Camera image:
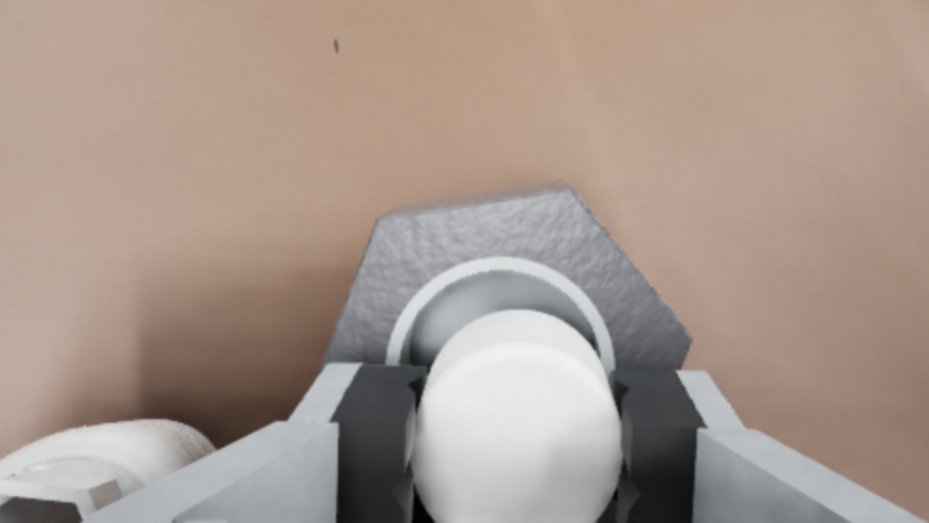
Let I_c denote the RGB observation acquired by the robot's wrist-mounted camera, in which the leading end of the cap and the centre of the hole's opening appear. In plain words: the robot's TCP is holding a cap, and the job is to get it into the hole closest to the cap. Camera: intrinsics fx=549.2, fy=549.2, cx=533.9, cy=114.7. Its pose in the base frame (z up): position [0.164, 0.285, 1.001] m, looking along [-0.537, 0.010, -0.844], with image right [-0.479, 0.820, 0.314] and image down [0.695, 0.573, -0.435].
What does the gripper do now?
Move the cap 3.0 mm left and 3.8 mm to the near side. Then push it straight in.
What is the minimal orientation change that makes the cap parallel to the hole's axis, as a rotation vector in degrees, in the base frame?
[1, 0, -1]
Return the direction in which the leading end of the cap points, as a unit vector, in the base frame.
[-0.52, -0.02, -0.85]
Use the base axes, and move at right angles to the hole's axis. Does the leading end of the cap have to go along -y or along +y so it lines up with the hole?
-y
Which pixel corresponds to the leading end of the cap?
(517, 399)
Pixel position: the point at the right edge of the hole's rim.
(601, 377)
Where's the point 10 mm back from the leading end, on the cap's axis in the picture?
(517, 436)
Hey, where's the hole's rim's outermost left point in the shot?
(398, 366)
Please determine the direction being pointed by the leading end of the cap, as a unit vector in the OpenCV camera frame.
[-0.03, -0.01, 1.00]
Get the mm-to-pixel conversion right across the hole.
6.1
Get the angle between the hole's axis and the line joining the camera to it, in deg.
25
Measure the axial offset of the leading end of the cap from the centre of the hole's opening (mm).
1.0
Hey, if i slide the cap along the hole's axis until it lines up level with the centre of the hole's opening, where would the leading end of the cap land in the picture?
(517, 396)
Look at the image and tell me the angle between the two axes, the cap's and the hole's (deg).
1
